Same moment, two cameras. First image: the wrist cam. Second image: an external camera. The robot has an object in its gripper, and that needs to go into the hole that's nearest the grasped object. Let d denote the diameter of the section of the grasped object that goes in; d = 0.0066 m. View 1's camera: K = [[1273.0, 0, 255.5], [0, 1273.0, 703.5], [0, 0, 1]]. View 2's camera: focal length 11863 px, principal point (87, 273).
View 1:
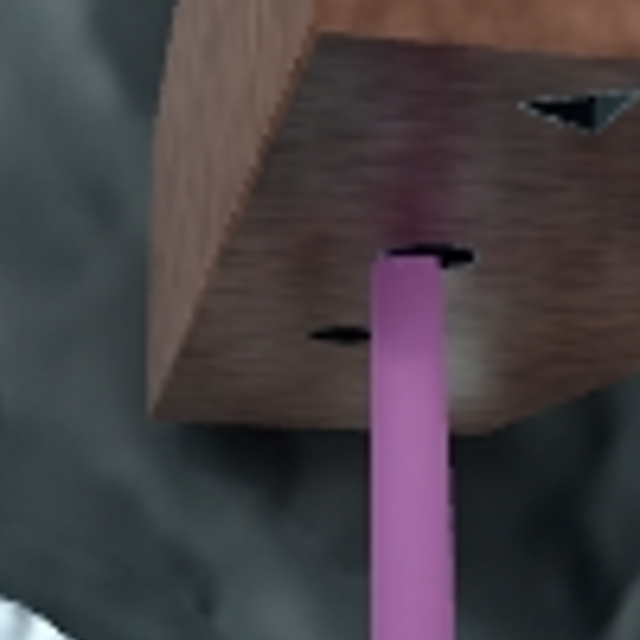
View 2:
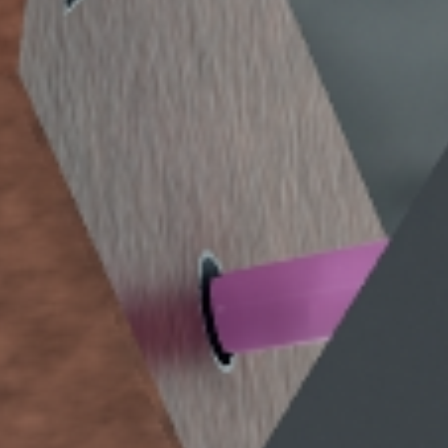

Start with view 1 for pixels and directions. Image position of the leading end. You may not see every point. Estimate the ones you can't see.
(406, 261)
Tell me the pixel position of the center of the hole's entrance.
(428, 257)
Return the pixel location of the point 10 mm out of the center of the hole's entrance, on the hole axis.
(423, 387)
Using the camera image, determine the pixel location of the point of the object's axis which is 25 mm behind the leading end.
(412, 588)
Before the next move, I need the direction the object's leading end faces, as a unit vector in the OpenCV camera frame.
[-0.04, -0.99, -0.15]
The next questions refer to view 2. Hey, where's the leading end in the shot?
(219, 315)
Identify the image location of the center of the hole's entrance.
(217, 311)
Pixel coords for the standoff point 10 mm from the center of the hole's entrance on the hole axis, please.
(364, 285)
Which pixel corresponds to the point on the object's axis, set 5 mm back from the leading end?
(294, 301)
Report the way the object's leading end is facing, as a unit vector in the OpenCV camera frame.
[-0.97, 0.18, 0.18]
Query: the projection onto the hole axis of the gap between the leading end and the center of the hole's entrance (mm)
0.8 mm
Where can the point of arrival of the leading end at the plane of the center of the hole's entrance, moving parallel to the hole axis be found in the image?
(206, 317)
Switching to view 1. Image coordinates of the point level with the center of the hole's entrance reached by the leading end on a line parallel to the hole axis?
(406, 250)
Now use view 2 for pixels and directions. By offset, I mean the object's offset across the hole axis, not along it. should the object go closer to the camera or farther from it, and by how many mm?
farther from the camera, 2.7 mm
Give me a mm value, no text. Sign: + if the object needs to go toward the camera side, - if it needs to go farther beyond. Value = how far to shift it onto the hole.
-2.7
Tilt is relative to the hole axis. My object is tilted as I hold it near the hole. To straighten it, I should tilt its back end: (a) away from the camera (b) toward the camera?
b
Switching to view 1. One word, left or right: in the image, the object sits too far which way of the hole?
left
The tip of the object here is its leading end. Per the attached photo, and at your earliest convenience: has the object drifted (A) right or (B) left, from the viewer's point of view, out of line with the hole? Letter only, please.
B
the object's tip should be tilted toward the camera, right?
no
